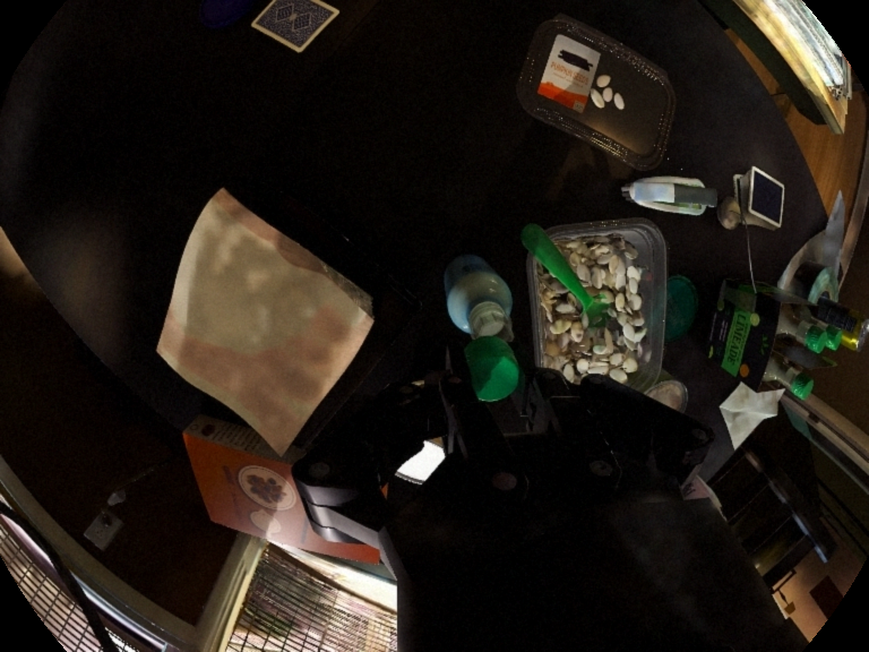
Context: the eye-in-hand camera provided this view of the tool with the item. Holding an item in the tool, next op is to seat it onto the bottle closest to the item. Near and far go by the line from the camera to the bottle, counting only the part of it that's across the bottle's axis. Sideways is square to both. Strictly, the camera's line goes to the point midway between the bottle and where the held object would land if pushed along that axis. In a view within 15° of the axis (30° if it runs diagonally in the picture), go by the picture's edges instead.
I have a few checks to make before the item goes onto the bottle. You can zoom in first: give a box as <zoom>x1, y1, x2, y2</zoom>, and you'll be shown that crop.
<zoom>420, 290, 550, 420</zoom>
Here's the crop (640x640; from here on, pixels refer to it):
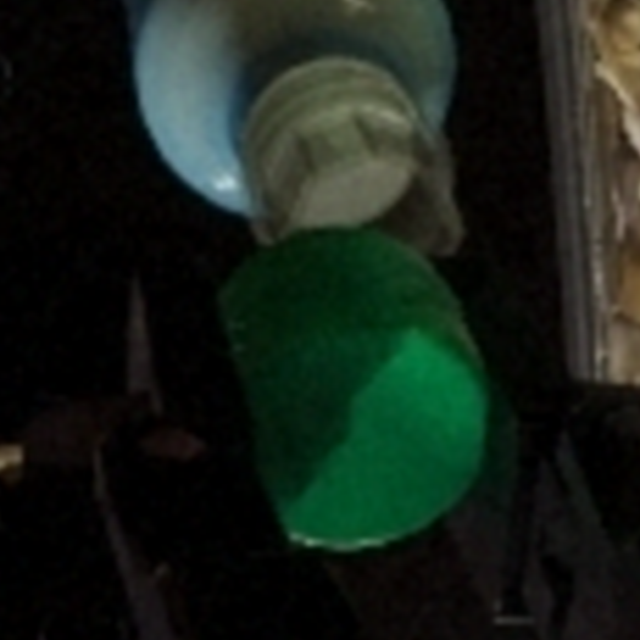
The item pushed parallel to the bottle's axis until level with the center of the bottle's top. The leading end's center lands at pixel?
(300, 255)
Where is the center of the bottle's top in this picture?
(372, 236)
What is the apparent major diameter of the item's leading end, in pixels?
253 px
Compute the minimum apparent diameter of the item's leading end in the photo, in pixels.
214 px
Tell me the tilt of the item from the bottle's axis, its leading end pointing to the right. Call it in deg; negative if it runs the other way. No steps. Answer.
0
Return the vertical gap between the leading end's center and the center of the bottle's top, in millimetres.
21.4 mm
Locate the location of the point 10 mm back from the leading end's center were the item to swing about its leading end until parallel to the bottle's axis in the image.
(342, 384)
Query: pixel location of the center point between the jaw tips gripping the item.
(307, 343)
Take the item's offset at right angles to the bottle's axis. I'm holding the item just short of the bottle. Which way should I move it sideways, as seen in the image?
Right.
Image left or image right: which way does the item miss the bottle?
Image left
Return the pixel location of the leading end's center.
(327, 338)
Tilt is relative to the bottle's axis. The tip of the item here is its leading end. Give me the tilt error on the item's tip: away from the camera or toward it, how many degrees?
Toward the camera, 5°
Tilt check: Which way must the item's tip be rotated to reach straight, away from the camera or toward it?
The tip must be rotated 5° away from the camera.
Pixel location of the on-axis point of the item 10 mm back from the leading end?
(346, 392)
